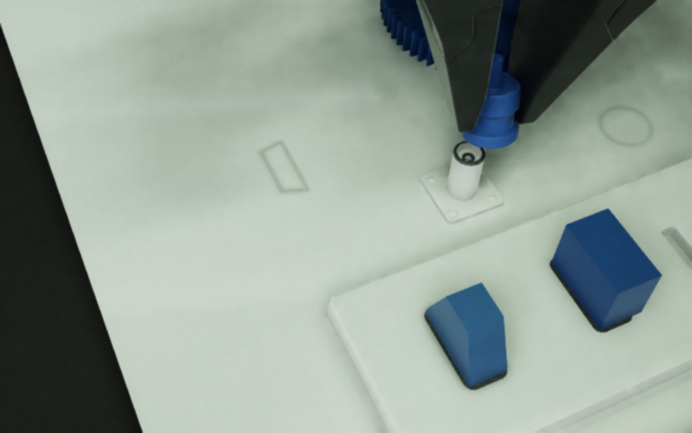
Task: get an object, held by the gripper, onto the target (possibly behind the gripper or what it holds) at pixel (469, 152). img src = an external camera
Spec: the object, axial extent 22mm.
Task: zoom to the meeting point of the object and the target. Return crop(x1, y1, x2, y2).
crop(420, 0, 610, 190)
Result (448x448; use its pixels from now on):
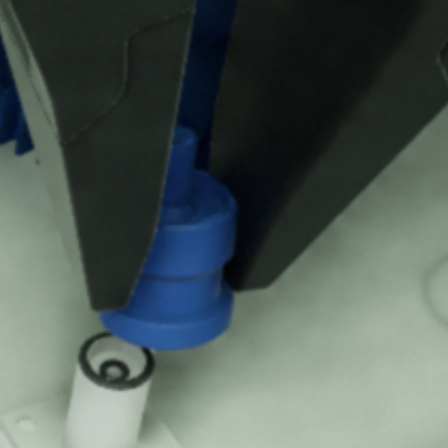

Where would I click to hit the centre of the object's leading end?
x=164, y=316

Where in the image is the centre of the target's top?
x=117, y=358

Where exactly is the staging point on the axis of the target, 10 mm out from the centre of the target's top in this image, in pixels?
x=130, y=297

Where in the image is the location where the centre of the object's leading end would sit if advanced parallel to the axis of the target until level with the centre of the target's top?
x=159, y=337

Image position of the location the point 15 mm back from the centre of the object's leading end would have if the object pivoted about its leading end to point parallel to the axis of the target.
x=187, y=220

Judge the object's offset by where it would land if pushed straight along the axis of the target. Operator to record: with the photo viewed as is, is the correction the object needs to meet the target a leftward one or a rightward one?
Leftward

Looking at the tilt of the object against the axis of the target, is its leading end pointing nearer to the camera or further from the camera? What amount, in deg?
14.9° nearer

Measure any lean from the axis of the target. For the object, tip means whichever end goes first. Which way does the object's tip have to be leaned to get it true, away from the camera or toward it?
Away

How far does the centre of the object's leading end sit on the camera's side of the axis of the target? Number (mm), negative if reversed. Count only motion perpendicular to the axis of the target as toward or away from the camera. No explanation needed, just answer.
-4

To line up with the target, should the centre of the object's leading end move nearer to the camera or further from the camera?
nearer

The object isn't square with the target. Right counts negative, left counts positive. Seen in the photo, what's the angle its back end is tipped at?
7.5°
